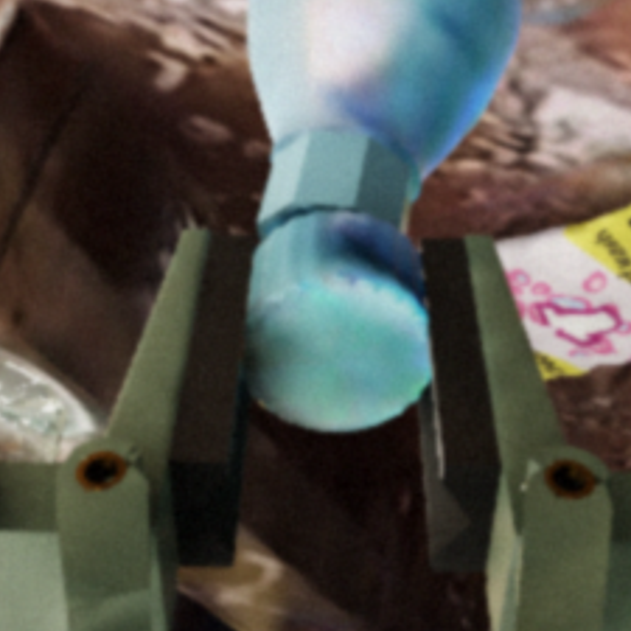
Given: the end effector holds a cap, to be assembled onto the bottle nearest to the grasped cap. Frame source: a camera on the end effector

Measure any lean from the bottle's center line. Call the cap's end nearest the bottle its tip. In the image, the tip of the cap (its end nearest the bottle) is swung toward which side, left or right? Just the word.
left
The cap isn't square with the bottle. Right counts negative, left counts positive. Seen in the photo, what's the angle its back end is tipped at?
-6°
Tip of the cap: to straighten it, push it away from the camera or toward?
Toward
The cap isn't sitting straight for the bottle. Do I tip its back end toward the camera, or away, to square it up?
Away
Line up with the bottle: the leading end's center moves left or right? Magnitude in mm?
2.8 mm left
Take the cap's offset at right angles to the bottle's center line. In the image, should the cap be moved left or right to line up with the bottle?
Left
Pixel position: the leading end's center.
(337, 287)
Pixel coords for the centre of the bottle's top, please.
(329, 248)
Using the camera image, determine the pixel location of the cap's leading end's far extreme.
(325, 360)
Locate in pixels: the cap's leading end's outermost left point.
(244, 274)
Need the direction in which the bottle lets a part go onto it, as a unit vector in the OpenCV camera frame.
[0.17, -0.78, 0.61]
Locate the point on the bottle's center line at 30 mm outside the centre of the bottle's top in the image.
(295, 402)
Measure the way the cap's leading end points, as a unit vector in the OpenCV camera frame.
[0.01, -0.51, 0.86]
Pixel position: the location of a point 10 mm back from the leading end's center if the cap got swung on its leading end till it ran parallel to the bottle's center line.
(326, 338)
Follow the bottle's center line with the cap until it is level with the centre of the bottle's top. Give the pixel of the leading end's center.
(344, 251)
